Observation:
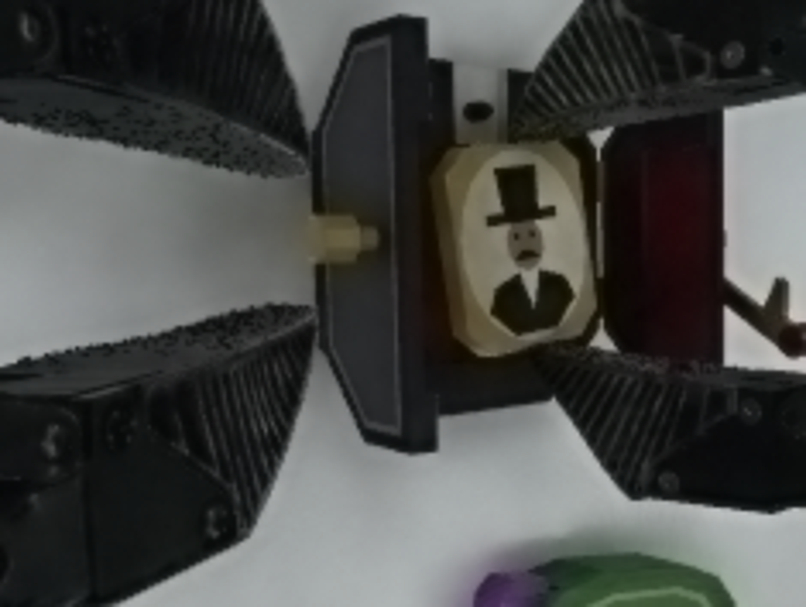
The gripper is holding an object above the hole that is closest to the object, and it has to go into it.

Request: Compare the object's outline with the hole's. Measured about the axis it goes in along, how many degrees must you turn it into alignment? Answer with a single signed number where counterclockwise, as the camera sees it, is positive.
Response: -8 degrees
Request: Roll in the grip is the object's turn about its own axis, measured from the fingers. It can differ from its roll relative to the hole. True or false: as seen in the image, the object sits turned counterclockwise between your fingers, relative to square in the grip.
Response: True
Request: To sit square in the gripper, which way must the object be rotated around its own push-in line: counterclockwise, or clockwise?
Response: It must be rotated clockwise, by 6 degrees.
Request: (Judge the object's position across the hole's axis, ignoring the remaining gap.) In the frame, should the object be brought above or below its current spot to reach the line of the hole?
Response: Below
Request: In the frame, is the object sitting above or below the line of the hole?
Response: Above
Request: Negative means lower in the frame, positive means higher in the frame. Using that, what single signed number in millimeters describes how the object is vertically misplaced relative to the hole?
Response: +2 mm
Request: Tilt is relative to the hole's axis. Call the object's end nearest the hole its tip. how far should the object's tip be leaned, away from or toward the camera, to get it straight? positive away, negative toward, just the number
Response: -4°
